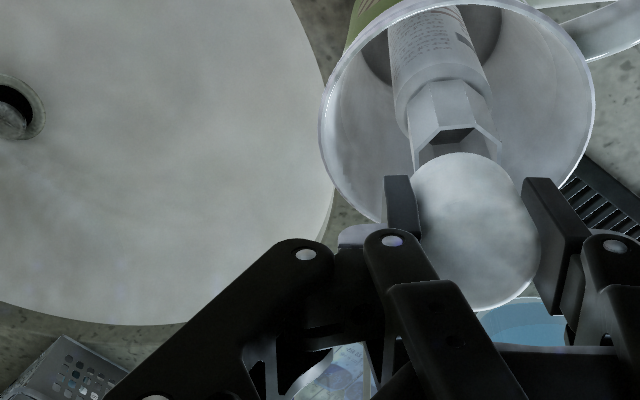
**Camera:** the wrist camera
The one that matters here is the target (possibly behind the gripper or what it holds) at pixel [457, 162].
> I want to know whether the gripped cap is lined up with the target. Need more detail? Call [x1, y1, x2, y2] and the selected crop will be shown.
[330, 90, 590, 350]
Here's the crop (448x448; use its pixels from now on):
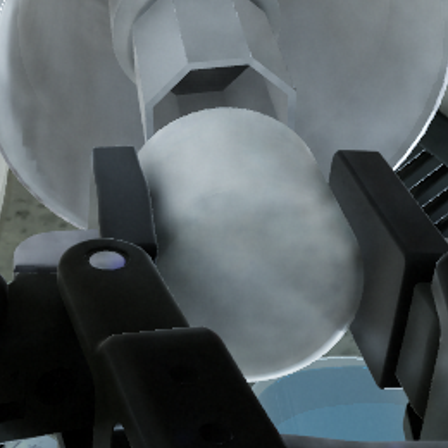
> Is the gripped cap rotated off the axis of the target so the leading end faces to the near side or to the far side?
Far side
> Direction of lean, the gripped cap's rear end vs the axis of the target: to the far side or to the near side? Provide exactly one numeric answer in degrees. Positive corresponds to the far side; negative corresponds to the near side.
-12
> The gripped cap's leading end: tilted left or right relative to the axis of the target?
Left
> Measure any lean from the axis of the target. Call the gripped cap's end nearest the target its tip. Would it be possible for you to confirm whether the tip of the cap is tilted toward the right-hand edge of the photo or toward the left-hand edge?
It is tilted toward the left-hand edge.
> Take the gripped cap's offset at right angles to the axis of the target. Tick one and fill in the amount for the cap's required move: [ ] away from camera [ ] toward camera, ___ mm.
Toward camera, 5 mm
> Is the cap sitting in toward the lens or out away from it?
out
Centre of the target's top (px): (220, 124)
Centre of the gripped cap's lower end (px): (218, 196)
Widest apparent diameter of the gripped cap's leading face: 198 px
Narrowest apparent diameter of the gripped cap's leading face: 173 px
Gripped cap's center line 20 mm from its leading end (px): (236, 247)
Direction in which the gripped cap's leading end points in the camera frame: [0.07, -0.40, 0.91]
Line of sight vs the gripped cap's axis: 25 degrees
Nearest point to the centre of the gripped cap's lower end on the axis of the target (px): (231, 168)
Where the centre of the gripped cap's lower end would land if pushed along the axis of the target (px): (208, 151)
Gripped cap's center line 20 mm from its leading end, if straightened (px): (236, 269)
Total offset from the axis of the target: 6 mm
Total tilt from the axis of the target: 12 degrees
